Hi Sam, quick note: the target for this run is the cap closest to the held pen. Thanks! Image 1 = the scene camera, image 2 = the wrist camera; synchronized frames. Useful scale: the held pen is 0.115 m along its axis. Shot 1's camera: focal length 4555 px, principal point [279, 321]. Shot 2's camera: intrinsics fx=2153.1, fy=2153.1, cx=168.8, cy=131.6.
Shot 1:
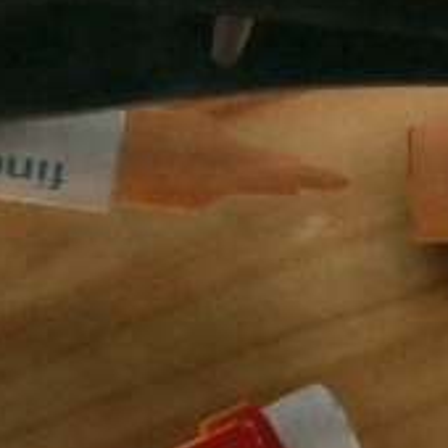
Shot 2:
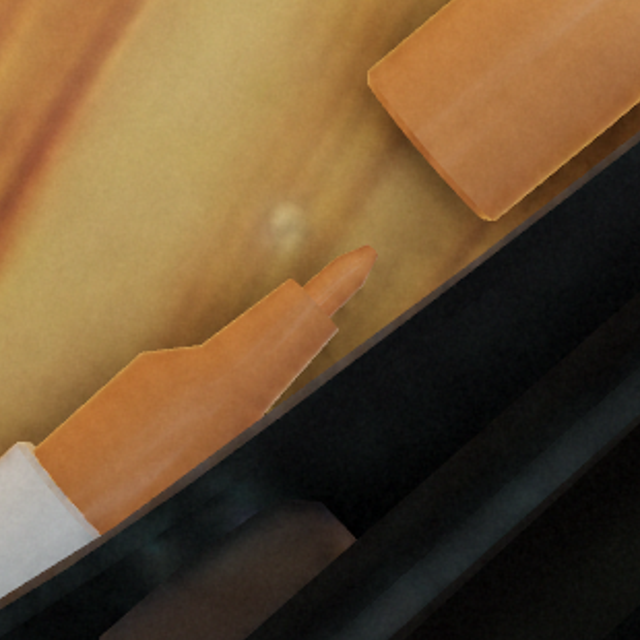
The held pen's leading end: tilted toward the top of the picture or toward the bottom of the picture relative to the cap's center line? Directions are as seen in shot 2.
Up

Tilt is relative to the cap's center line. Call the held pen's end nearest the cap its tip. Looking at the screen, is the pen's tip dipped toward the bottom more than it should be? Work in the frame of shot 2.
No

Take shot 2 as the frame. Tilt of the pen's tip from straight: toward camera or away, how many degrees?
Away, 12.2°

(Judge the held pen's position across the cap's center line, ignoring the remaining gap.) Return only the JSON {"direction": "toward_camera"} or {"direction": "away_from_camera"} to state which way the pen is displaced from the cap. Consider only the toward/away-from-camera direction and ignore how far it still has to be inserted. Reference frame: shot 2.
{"direction": "toward_camera"}

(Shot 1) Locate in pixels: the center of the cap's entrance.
[411, 183]

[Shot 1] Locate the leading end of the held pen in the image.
[347, 182]

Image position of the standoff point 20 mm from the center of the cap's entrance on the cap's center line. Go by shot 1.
[221, 189]

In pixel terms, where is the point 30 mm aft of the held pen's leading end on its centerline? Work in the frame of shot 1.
[60, 146]

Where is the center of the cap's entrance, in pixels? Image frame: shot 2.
[426, 149]

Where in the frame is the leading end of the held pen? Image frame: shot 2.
[372, 250]

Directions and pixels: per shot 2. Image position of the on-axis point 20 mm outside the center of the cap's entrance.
[188, 348]

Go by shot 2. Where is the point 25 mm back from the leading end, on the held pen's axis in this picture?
[77, 522]

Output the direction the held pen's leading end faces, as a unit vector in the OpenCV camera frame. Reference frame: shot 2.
[0.74, -0.67, 0.07]

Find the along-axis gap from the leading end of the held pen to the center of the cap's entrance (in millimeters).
6.5 mm

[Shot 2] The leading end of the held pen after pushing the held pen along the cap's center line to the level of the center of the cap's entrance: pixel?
[452, 183]

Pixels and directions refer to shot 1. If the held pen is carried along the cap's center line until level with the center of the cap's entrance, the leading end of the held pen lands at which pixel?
[409, 180]

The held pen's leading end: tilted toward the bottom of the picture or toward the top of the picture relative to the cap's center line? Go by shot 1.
Down

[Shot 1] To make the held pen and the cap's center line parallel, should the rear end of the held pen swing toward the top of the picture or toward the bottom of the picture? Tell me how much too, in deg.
Down, 9.2°
